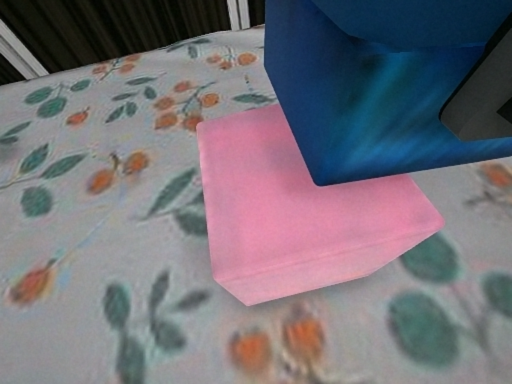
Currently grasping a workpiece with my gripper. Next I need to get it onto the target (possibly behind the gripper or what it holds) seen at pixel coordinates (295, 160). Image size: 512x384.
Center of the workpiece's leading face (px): [369, 104]
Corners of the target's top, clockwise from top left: [194, 120], [344, 86], [450, 223], [212, 283]
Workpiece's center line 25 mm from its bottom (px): [410, 17]
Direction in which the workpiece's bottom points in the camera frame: [-0.01, 0.57, 0.82]
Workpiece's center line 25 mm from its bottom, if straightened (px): [401, 19]
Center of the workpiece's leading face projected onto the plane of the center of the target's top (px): [359, 128]

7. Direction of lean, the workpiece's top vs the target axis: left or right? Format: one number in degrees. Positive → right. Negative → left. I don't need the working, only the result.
5

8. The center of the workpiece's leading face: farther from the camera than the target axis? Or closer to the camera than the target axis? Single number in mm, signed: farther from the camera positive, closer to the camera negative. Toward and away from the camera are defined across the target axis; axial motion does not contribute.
22.4

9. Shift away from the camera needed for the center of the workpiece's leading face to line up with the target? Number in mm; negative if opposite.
-22.4

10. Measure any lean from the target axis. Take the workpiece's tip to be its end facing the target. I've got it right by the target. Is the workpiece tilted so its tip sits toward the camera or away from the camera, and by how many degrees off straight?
Tip toward the camera, 4°

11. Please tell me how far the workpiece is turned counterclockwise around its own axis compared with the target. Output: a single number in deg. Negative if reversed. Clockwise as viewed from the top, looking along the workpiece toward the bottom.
-1

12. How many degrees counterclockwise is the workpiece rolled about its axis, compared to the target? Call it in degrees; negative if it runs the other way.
-1

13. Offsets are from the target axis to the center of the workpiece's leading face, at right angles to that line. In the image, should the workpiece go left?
Yes
